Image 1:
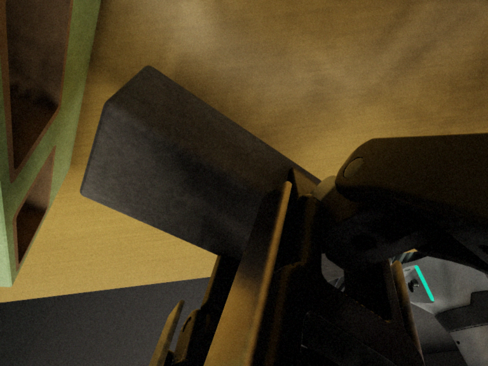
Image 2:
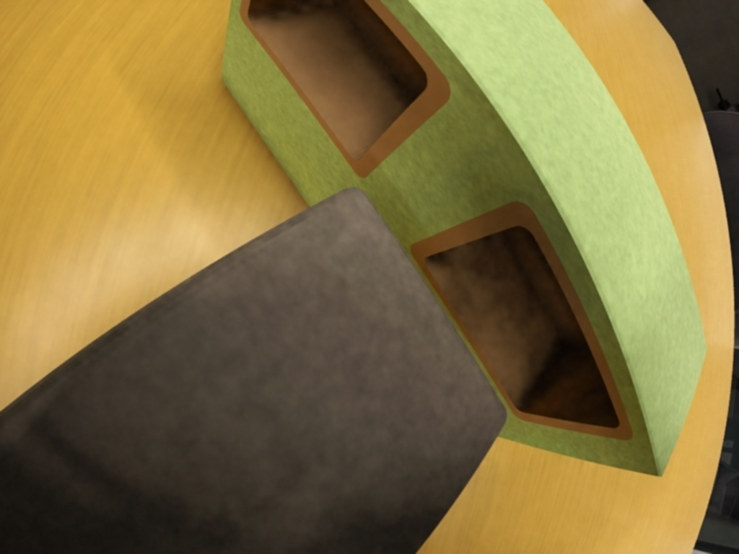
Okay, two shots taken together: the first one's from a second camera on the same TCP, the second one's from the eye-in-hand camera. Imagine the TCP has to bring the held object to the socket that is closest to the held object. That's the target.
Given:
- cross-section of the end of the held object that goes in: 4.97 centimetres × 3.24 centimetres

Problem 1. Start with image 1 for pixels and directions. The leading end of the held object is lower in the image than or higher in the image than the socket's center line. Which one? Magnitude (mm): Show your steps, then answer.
Leading end at (110, 131), socket at (42, 72)
Gap along the axis ≈ 18.5 mm
Pushed straight in, it lands at (50, 109)
Its miss has a component of 31.5 px down in the image
Scale that way ≈ 3.31 px/mm
Offset = 31.5 / 3.31 = 9.5 mm
Final answer: lower, 9.5 mm

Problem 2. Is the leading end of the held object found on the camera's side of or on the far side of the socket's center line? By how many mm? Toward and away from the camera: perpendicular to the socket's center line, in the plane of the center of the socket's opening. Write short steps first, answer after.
Image 1: leading end at (110, 131), socket at (42, 72)
Image 2: leading end at (391, 324), socket at (524, 343)
Let g be the gap along the axis, d the offset away from image 1's camera, and s the offset downward in image 1
s ≈ 9.5 mm
In image 1 it looks 22.7 mm out along the axis: 0.97 g + 0.25 d - 0.01 s = 22.7
In image 2 it looks -21.7 mm across the axis (right is positive): -0.97 d - 0.23 s = -21.7
Solving: g = 18.3 mm, d = 20.1 mm
Final answer: far side, 20.1 mm

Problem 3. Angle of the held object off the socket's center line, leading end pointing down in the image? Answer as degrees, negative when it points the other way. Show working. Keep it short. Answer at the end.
Leading end at (110, 131)
50 mm back along its center line: (222, 191)
If it were straight, that would be at (224, 172)
The difference has a component of 17.0 px down in the image
At about 2.16 px/mm, that's 17.0 / 2.16 = 7.9 mm
Its rear end leans asin(7.9 / 50) = 9° that way, so its leading end points up in the image
Final answer: -9

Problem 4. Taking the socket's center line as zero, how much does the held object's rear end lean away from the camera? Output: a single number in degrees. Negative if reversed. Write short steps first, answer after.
If it were straight, the held object would be seen about 88° from end-on
It's seen about 80° from end-on
Its rear end leans 88 - 80 = 8° towards the camera, so its leading end points away from the camera
Final answer: -8
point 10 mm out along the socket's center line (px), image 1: (85, 89)
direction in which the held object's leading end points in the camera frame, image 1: [-0.82, -0.46, -0.34]
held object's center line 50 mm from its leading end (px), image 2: (182, 513)
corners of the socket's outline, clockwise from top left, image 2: (421, 258), (526, 222), (621, 429), (517, 411)
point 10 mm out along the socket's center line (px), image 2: (497, 376)
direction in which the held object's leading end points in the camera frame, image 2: [0.63, -0.51, 0.59]
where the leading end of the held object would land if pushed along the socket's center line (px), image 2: (451, 270)

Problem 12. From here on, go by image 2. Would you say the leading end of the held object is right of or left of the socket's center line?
left
